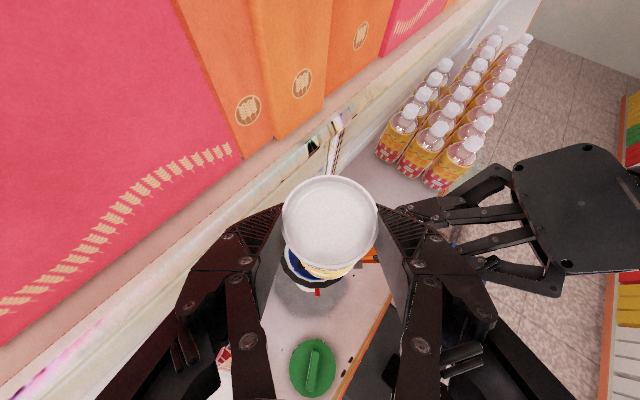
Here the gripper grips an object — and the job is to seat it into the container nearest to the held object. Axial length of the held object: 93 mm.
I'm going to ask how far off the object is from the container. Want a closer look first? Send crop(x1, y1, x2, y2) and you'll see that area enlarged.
crop(250, 160, 420, 330)
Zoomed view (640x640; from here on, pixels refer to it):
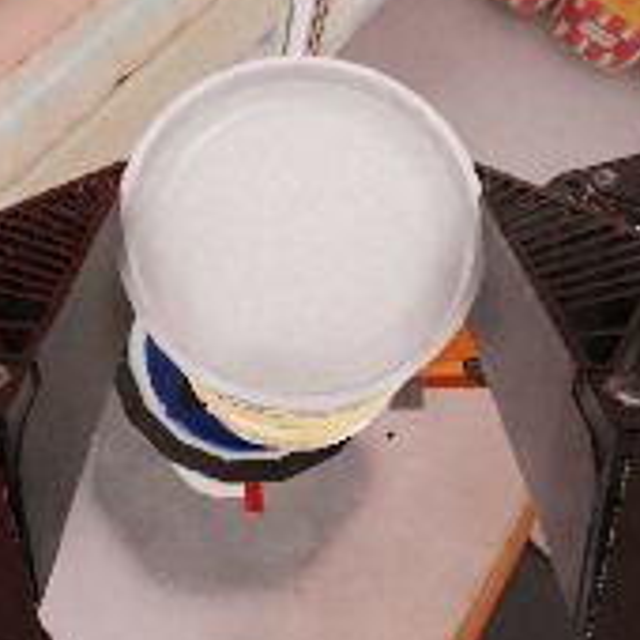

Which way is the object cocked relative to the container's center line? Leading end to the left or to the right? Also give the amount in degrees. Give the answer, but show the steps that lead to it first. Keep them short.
Leading end at (293, 331)
50 mm back along its center line: (295, 283)
If it were straight, that would be at (315, 280)
The difference has a component of 19.9 px to the left
At about 4.62 px/mm, that's 19.9 / 4.62 = 4.3 mm
Its rear end leans asin(4.3 / 50) = 5° that way, so its leading end points to the right
Answer: 5 degrees right

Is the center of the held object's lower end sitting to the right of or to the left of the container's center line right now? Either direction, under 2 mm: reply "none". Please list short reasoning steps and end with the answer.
Leading end at (293, 331), container at (249, 330)
Gap along the axis ≈ 3.6 mm
Pushed straight in, it lands at (291, 334)
Its miss has a component of 42.0 px to the right
Scale that way ≈ 3.61 px/mm
Offset = 42.0 / 3.61 = 11.6 mm
Answer: right

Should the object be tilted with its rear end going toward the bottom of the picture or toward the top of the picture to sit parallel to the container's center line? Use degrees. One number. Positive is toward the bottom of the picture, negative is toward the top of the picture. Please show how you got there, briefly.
Leading end at (293, 331)
50 mm back along its center line: (295, 283)
If it were straight, that would be at (315, 280)
The difference has a component of 2.4 px toward the bottom of the picture
At about 4.54 px/mm, that's 2.4 / 4.54 = 0.5 mm
Its rear end leans asin(0.5 / 50) = 1° that way, so its leading end points toward the top of the picture
Answer: -1

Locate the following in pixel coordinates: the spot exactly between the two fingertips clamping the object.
(297, 214)

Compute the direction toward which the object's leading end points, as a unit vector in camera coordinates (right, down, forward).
[0.02, 0.41, 0.91]
